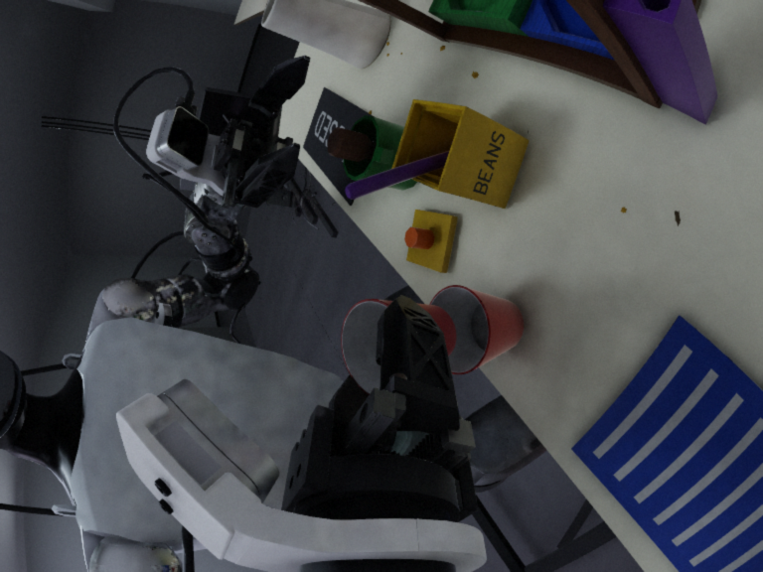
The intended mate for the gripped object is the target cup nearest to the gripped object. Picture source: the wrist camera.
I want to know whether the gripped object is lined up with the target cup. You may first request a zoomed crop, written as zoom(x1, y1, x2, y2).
zoom(330, 240, 550, 460)
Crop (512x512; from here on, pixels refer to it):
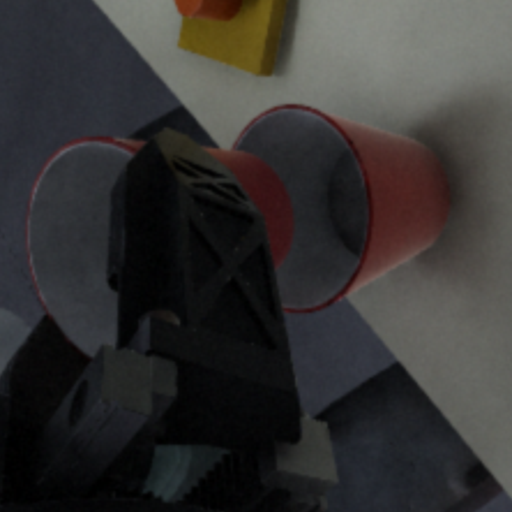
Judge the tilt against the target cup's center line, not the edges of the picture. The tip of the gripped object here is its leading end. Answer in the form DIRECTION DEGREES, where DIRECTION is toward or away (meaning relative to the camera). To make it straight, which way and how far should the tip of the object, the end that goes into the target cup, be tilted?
toward 10
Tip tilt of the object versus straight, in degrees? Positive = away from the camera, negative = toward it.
+10°
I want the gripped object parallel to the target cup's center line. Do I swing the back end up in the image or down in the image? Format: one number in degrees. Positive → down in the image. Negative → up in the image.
-7
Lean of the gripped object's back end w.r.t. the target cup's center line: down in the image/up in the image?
Down
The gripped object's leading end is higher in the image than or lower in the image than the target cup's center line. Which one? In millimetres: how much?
Lower, 0.4 mm
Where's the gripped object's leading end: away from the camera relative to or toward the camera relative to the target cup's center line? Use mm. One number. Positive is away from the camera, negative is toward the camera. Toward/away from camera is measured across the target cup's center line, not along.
12.6
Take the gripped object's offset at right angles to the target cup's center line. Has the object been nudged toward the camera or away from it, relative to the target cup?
Away from it
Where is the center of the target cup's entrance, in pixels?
(289, 209)
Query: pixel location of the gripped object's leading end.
(238, 216)
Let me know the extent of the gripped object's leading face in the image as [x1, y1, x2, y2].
[186, 149, 295, 281]
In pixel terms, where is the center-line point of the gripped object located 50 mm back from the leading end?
(103, 258)
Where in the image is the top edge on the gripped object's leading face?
(226, 149)
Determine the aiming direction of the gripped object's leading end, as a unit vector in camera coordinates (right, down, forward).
[0.69, -0.09, 0.71]
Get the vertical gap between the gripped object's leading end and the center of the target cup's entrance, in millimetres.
6.5 mm
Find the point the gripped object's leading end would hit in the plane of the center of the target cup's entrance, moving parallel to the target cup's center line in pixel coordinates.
(255, 214)
